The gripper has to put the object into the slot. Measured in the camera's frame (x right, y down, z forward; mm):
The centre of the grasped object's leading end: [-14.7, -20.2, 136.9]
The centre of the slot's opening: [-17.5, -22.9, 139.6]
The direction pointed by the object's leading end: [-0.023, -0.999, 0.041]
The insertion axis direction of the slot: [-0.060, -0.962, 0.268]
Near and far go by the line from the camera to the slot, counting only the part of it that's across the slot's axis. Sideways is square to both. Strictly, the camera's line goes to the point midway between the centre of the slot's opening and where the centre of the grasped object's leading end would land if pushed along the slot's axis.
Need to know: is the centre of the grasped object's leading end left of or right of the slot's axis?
Right
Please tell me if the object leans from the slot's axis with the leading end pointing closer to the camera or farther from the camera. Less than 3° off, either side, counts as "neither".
Closer
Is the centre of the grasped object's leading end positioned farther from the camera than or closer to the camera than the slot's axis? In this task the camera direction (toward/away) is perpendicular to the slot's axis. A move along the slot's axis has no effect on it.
Closer
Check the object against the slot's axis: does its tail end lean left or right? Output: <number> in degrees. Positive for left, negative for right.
0.7
